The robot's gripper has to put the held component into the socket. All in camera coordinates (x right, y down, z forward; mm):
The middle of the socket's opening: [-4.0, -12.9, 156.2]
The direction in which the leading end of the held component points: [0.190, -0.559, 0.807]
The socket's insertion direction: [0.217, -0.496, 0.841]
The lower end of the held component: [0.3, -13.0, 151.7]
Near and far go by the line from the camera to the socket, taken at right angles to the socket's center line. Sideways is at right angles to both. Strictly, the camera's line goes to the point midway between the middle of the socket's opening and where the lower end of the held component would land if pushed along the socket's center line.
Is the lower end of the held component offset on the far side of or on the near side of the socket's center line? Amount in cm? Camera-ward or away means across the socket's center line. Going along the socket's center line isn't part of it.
near side, 0.4 cm

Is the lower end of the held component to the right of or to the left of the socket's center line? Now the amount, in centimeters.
right, 0.4 cm

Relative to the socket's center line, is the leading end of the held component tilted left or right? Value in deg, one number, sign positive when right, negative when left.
-3

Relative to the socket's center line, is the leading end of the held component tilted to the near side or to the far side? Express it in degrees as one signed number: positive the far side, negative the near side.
-3
